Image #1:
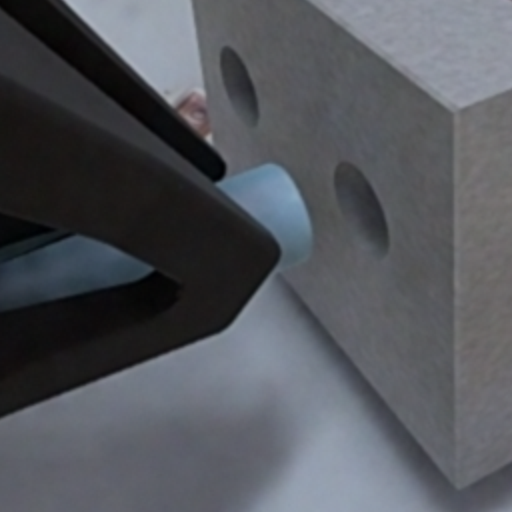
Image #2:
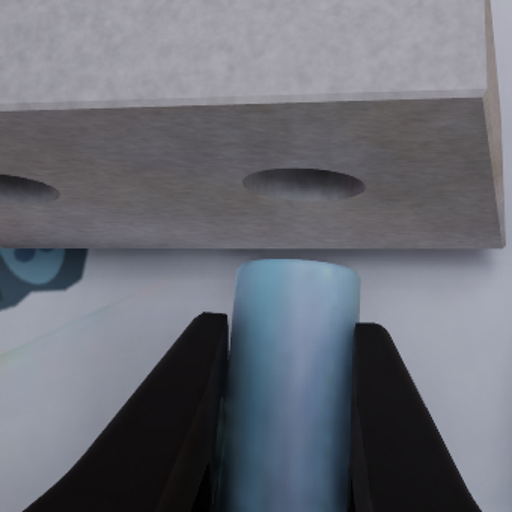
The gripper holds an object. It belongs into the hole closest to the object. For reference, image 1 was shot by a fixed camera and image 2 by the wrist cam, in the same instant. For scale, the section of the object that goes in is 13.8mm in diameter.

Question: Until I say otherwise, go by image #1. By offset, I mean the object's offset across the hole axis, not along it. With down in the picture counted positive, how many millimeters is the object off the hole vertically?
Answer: -3.7 mm
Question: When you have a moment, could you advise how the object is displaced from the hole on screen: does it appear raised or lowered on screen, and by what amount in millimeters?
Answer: Raised, 3.7 mm
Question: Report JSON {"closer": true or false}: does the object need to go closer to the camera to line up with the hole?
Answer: {"closer": false}
